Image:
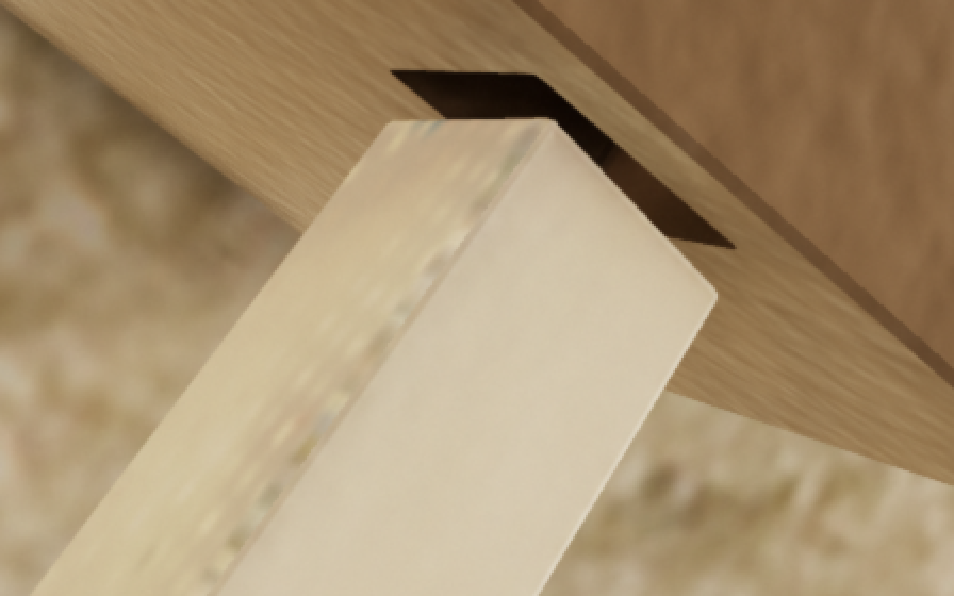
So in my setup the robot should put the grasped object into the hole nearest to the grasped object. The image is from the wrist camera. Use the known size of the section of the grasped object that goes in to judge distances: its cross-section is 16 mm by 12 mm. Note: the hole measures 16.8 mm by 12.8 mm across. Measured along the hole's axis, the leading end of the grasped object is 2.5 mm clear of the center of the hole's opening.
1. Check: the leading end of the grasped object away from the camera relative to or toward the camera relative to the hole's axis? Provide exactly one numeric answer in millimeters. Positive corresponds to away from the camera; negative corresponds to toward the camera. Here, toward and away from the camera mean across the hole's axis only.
-4.2
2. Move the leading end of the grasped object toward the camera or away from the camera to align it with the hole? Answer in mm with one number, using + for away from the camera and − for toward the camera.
4.2
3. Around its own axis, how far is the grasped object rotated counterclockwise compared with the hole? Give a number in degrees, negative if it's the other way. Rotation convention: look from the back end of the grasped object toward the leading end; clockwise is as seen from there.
-0.1
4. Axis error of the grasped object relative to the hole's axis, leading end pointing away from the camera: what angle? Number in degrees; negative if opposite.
4.3
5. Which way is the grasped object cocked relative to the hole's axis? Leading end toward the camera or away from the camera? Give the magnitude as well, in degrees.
away, 4.3°
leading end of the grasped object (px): (551, 193)
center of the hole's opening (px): (553, 154)
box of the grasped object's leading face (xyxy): [388, 111, 735, 280]
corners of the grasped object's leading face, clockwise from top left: (388, 116), (553, 111), (735, 280), (549, 259)
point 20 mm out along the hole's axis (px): (304, 518)
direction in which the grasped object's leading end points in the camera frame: [0.55, -0.77, 0.32]
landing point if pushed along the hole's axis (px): (582, 148)
